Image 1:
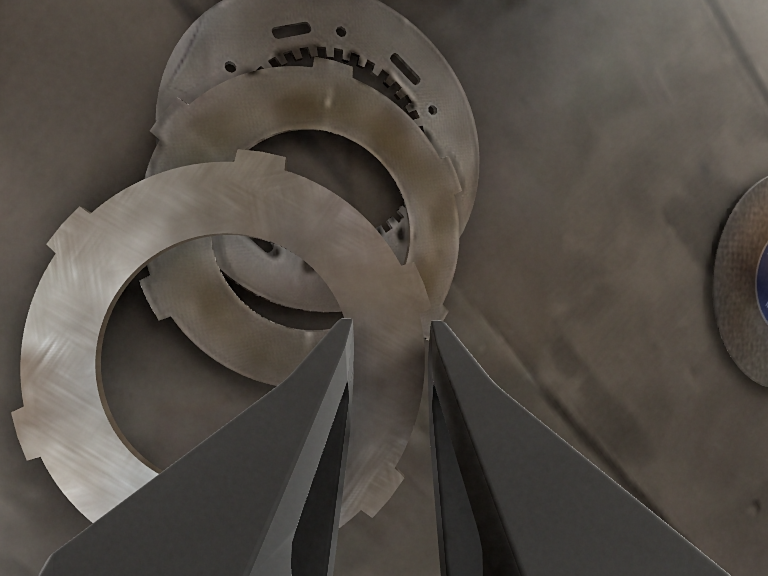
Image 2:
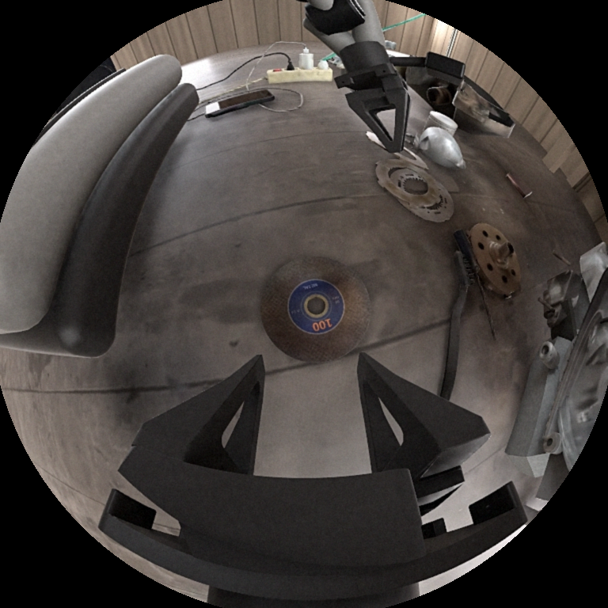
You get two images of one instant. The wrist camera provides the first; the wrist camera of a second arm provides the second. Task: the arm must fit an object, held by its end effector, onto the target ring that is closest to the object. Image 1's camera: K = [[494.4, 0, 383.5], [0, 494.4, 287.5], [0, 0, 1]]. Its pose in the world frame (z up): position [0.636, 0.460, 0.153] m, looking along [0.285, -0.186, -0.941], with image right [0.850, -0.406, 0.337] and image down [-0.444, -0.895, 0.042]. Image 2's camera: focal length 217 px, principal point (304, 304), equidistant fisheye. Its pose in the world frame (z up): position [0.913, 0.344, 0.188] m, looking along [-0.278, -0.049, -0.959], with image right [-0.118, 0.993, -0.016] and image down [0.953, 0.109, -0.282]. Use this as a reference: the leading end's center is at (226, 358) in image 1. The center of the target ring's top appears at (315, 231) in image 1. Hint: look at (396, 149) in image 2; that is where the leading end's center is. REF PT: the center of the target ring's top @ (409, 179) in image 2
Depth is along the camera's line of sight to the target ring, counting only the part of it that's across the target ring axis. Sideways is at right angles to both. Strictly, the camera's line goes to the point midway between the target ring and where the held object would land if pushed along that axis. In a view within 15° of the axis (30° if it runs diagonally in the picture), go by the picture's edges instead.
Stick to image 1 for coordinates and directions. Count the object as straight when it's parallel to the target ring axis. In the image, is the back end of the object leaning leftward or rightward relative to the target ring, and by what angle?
Leftward, 19°
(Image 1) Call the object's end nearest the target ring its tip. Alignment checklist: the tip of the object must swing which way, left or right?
left
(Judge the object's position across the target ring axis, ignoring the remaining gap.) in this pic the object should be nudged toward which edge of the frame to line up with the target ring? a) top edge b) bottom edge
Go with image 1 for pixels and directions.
a
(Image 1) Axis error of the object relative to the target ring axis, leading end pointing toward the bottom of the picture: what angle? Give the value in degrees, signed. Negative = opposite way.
6
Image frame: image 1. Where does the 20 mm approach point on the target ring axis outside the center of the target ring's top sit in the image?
(331, 226)
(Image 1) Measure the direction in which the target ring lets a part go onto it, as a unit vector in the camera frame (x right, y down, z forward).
[-0.34, -0.04, 0.94]
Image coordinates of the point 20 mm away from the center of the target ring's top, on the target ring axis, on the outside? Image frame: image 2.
(413, 169)
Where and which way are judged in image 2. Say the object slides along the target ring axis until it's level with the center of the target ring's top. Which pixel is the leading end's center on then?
(392, 160)
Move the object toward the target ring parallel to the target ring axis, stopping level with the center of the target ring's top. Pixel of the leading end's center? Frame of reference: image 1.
(223, 345)
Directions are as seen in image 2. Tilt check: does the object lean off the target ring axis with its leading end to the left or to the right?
left
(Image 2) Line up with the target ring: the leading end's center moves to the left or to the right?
right
